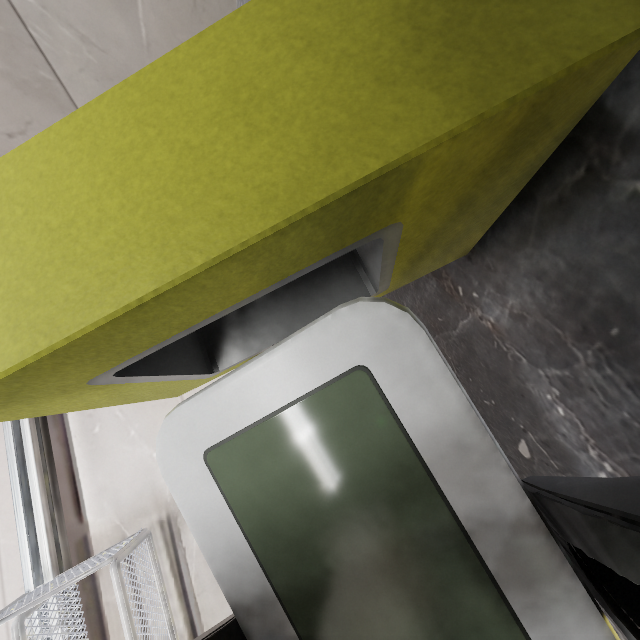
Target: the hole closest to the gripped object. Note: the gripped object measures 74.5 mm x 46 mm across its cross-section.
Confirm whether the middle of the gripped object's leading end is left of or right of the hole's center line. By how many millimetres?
0 mm
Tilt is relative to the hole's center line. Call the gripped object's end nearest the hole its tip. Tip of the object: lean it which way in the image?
Right
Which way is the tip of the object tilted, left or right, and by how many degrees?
Left, 7 degrees
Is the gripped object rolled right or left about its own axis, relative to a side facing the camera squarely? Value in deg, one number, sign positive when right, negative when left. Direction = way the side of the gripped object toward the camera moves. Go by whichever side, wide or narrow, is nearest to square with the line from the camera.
-20
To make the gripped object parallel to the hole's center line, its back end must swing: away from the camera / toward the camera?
Toward
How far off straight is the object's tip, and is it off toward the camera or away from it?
9°, toward the camera
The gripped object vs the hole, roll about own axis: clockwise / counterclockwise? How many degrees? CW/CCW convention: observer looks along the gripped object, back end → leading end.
Counterclockwise, 6°
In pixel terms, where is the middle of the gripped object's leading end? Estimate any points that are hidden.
(281, 346)
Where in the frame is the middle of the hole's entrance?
(272, 325)
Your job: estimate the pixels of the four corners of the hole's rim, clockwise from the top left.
(104, 377), (384, 233), (378, 292), (213, 374)
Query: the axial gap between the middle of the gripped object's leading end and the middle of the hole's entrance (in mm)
7 mm
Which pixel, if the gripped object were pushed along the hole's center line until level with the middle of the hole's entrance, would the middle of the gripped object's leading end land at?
(272, 325)
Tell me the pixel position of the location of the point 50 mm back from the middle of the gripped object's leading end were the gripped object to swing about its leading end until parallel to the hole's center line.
(351, 515)
